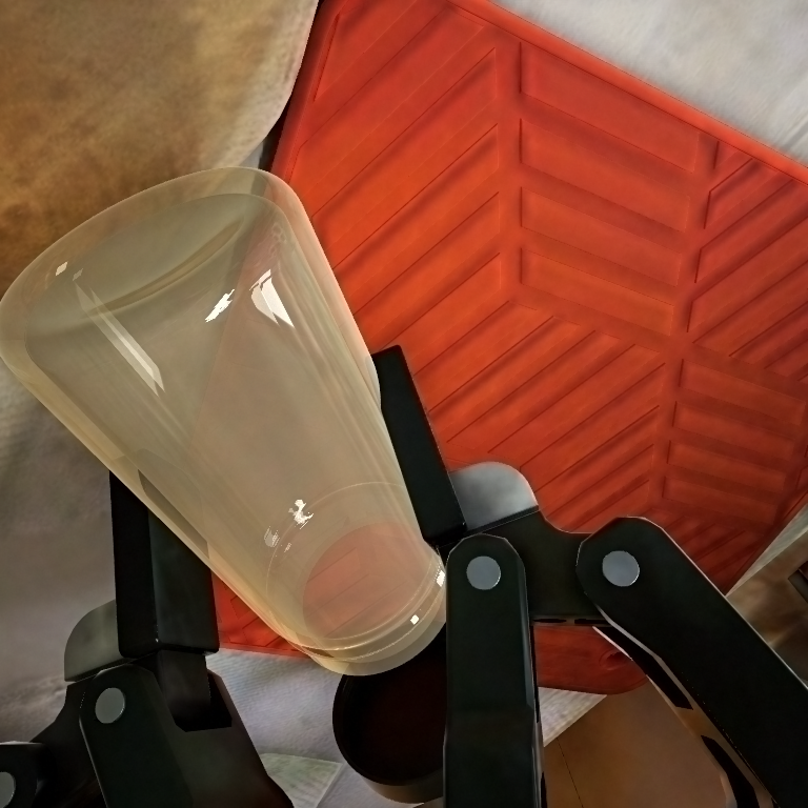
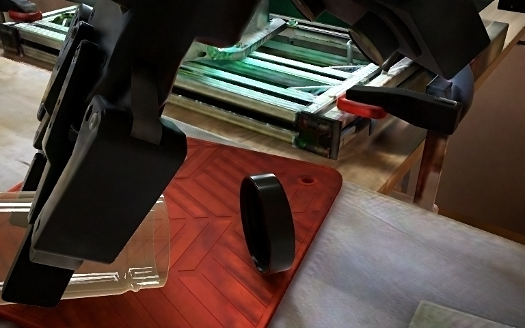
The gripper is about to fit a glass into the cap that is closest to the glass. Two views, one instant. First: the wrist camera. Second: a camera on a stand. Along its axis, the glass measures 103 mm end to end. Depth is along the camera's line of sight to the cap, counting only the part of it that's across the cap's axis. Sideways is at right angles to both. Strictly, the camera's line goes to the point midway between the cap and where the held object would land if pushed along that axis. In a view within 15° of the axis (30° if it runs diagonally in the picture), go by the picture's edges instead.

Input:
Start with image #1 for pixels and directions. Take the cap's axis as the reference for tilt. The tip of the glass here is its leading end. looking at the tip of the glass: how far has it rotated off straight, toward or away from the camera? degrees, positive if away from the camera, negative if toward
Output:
+9.4°
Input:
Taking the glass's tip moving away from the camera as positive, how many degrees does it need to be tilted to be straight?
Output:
-9.4°
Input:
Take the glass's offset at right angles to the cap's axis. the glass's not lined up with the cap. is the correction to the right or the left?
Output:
to the left
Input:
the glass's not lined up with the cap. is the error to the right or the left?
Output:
to the right
